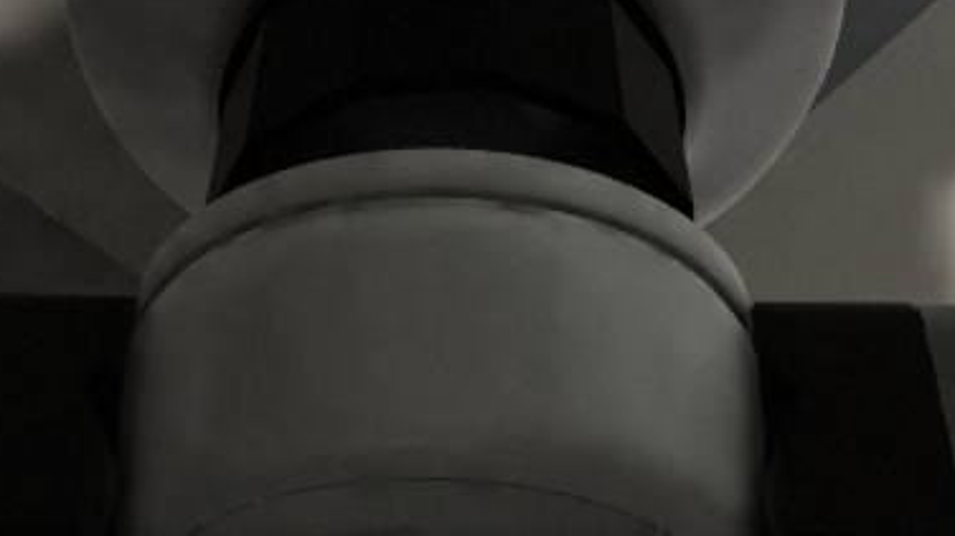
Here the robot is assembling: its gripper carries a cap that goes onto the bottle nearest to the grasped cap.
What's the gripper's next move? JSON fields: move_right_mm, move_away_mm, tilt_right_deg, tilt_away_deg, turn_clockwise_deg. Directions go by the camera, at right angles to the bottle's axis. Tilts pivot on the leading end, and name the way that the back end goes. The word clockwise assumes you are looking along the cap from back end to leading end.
{"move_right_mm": 0.4, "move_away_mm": -0.1, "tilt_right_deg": 1, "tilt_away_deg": -13, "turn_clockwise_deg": 0}

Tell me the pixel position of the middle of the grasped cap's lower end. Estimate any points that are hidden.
(444, 331)

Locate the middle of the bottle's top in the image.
(450, 270)

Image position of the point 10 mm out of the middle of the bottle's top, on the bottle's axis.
(448, 378)

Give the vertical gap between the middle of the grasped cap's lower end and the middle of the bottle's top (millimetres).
6 mm

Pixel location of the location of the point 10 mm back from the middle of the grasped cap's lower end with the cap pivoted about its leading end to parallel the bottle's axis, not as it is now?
(442, 449)

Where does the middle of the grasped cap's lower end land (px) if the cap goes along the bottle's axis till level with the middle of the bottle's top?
(445, 271)

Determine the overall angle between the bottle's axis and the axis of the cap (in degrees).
13°
